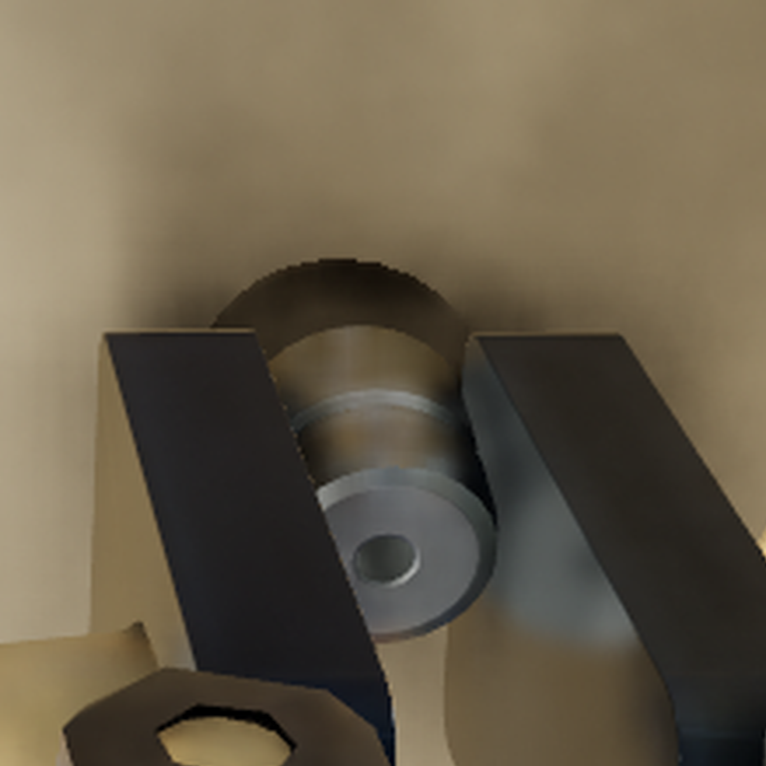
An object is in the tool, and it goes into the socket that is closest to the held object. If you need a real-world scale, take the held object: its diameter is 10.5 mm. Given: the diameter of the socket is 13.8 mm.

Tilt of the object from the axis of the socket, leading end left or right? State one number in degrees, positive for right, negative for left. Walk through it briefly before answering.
Leading end at [350, 414]
10 mm back along its center line: [382, 547]
If it were straight, that would be at [352, 515]
The difference has a component of 30.4 px right
At about 22.75 px/mm, that's 30.4 / 22.75 = 1.3 mm
Its back end leans asin(1.3 / 10) = 7° that way, so its leading end points left
=> -7
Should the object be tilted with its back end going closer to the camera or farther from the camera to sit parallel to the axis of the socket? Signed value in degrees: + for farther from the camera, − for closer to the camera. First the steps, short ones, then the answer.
Leading end at [350, 414]
10 mm back along its center line: [382, 547]
If it were straight, that would be at [352, 515]
The difference has a component of 35.4 px farther from the camera
At about 19.96 px/mm, that's 35.4 / 19.96 = 1.8 mm
Its back end leans asin(1.8 / 10) = 10° that way, so its leading end points closer to the camera
=> -10
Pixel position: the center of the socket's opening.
[339, 392]
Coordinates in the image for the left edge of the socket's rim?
[192, 392]
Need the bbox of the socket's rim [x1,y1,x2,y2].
[193, 259, 487, 521]
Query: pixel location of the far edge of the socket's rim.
[341, 522]
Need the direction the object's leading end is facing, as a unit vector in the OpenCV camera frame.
[-0.02, -0.52, 0.85]
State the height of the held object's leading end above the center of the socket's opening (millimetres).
2.8
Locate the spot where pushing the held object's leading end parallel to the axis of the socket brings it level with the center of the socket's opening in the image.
[350, 387]
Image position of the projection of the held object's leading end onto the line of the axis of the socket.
[339, 419]
